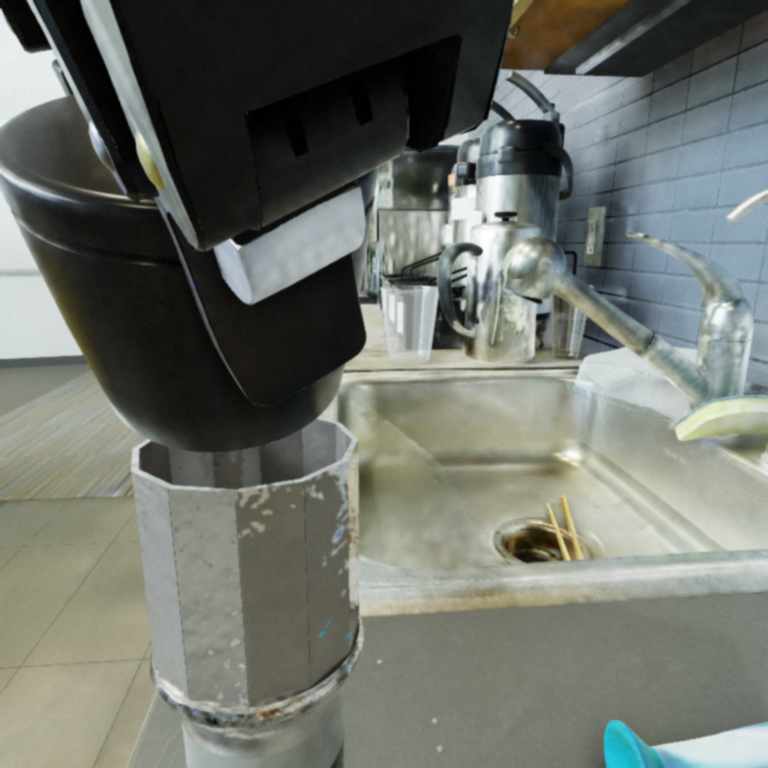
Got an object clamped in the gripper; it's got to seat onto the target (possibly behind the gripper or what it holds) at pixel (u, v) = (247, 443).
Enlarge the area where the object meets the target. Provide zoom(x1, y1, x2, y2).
zoom(0, 180, 410, 590)
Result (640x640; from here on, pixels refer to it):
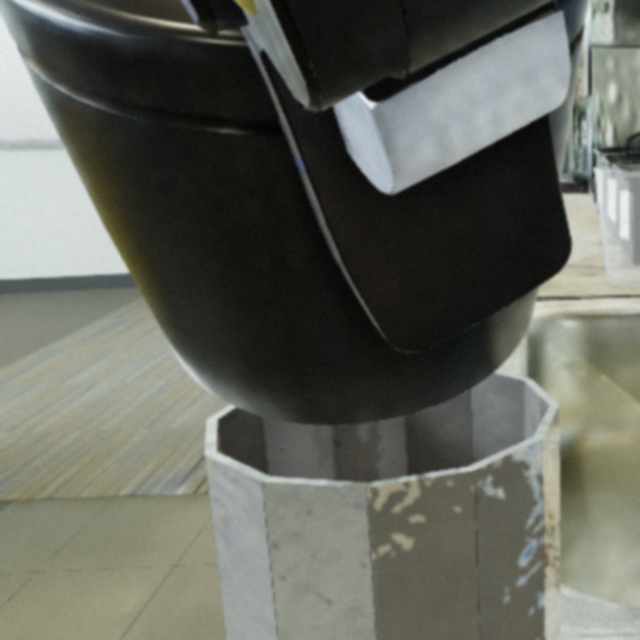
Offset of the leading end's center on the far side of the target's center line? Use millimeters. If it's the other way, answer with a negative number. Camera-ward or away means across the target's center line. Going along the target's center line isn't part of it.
4.4
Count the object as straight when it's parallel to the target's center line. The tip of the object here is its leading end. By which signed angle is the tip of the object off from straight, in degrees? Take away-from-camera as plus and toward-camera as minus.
+28.2°
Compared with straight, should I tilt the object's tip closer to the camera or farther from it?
Closer to the camera.
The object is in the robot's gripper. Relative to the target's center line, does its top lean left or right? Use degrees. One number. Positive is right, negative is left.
-2.3
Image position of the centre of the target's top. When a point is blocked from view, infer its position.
[386, 411]
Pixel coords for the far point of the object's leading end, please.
[351, 197]
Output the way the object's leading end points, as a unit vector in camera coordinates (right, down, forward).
[-0.09, 0.74, 0.67]
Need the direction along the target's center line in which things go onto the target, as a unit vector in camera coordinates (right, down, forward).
[0.00, 0.97, 0.25]
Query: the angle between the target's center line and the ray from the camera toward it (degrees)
69.9
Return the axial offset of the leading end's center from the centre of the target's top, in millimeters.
16.2
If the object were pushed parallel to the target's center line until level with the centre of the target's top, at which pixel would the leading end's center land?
[367, 403]
